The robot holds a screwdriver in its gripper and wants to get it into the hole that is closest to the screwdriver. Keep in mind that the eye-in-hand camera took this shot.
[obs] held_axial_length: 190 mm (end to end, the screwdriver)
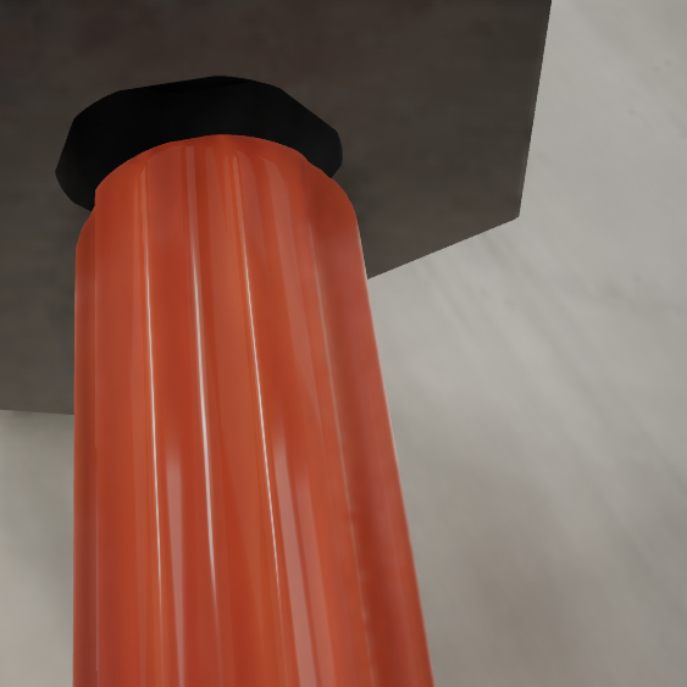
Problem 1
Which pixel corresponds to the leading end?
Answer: (214, 208)
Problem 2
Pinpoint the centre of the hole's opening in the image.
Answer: (199, 168)
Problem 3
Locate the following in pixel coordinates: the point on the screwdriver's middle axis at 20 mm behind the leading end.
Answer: (227, 369)
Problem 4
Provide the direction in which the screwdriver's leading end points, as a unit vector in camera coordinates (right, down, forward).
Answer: [-0.09, -0.86, 0.51]
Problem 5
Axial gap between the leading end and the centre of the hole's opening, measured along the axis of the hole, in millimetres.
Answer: 10 mm
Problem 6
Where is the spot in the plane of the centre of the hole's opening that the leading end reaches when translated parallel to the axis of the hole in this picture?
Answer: (210, 130)
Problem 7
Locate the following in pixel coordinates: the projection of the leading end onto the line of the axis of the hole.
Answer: (203, 243)
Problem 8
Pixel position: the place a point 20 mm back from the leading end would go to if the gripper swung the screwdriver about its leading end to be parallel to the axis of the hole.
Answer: (224, 380)
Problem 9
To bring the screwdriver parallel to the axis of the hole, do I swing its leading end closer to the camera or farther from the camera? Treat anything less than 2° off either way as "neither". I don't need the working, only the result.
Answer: closer
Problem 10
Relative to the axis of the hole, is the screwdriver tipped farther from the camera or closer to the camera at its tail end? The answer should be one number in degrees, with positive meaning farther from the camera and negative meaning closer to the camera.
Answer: -7
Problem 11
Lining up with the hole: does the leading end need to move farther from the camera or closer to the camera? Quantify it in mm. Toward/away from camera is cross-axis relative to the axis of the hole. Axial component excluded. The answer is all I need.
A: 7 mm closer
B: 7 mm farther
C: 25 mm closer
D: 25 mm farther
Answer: B
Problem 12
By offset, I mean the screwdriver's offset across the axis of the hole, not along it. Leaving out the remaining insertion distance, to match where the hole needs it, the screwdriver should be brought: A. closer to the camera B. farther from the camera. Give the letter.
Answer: B
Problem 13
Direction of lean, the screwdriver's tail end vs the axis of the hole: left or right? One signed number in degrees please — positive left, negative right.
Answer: -1
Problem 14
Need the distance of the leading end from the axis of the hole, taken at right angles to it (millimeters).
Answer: 7
